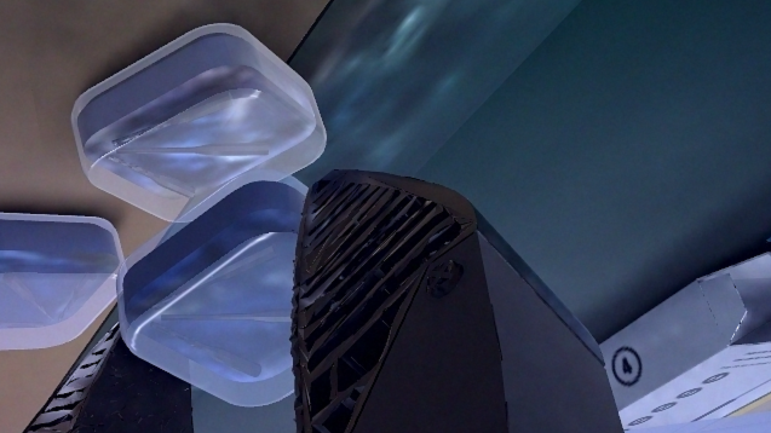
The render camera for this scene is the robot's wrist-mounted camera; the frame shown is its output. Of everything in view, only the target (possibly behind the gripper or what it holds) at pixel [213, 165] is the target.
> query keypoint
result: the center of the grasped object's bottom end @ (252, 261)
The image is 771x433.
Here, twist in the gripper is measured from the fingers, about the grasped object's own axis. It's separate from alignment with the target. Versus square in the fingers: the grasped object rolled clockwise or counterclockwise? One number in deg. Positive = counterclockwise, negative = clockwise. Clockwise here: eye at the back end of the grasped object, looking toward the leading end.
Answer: 0
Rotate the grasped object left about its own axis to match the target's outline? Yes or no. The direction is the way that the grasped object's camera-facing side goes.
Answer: No
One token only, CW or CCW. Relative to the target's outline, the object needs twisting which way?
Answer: CW
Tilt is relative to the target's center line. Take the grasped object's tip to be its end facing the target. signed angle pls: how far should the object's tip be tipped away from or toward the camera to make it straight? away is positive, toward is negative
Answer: -18°
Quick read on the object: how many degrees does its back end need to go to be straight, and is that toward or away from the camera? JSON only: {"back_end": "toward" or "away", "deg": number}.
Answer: {"back_end": "away", "deg": 18}
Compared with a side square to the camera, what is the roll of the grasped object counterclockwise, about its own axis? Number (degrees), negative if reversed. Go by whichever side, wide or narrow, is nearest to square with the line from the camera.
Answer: 34
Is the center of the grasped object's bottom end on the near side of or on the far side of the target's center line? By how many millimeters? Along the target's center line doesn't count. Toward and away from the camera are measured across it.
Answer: Near side, 3 mm
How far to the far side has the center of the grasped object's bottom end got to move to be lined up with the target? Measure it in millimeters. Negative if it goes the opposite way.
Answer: 3
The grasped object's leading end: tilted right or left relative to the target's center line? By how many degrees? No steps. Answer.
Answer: Right, 4°
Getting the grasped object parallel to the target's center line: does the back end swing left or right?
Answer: Right
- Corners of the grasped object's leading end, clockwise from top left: (97, 272), (263, 148), (398, 251), (244, 354)
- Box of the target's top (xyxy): [70, 80, 341, 234]
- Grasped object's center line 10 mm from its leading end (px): (262, 308)
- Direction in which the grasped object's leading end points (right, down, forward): [-0.20, -0.72, 0.66]
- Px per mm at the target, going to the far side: 2.8
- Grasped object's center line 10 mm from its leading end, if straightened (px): (269, 316)
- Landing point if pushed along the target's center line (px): (219, 154)
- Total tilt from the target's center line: 18°
